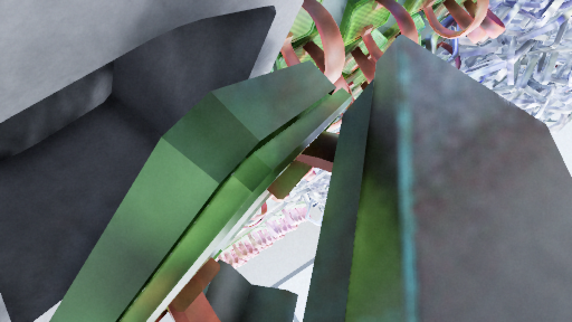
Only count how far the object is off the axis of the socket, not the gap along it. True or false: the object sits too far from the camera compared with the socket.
True
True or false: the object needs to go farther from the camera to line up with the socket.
False
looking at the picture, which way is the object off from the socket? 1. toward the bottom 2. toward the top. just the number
2
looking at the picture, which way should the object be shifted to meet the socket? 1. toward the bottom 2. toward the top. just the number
1
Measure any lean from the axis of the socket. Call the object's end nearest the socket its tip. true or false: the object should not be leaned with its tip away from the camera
false
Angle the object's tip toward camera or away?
away
